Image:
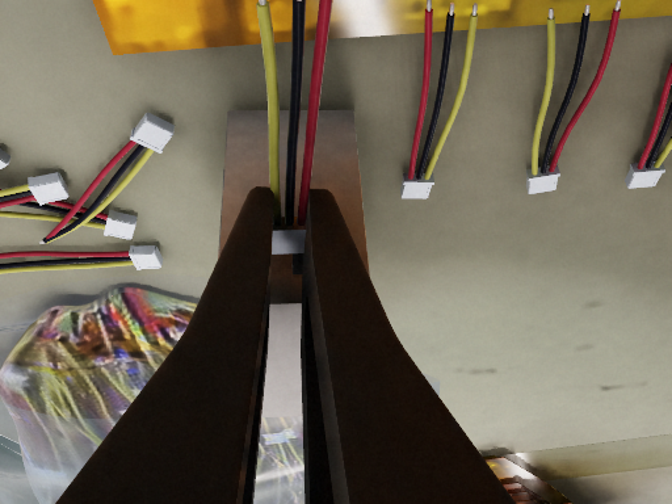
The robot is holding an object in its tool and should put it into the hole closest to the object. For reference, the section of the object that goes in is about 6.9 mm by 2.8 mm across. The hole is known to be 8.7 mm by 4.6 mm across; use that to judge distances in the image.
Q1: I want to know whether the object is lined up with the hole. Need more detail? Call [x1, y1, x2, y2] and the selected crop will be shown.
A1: [150, 20, 410, 280]
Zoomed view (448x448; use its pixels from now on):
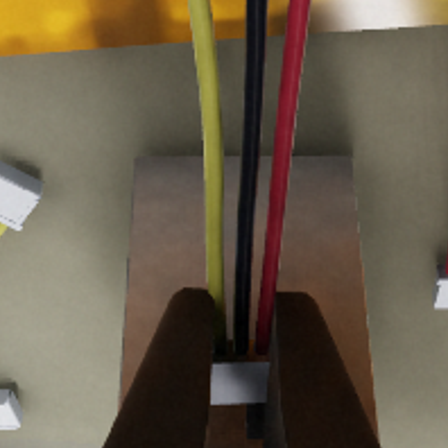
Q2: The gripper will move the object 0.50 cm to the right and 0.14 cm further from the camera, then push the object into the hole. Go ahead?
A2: Not yet. Tilt the object's tail end 4° to the left, pivoting on its leading end. Twist it 4° clockwise, as seen from its tail end. Then make that move, and guide it straight in.
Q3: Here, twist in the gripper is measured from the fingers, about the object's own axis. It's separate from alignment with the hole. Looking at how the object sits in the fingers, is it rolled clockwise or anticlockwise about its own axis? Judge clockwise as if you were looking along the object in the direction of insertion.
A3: anticlockwise
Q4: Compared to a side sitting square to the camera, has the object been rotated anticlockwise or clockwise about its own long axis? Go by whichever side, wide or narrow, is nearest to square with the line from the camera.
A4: anticlockwise
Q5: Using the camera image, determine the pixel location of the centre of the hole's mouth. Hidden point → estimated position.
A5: [290, 419]
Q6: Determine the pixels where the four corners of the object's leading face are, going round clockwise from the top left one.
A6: [203, 383], [269, 381], [272, 405], [204, 407]
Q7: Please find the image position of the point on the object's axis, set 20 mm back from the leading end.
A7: [249, 241]
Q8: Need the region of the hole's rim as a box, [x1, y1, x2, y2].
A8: [245, 398, 336, 439]
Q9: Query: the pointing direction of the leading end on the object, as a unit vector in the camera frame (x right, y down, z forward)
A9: [-0.10, 0.60, 0.80]
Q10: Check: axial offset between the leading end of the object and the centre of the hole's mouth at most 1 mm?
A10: no
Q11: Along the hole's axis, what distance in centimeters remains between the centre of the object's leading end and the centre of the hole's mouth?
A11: 0.59 cm
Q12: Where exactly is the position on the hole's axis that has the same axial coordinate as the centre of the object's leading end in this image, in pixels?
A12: [291, 382]
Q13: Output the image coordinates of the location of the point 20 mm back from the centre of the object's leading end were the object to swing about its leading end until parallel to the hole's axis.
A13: [232, 241]
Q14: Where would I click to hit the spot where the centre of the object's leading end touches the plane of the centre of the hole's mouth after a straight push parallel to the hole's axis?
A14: [239, 430]
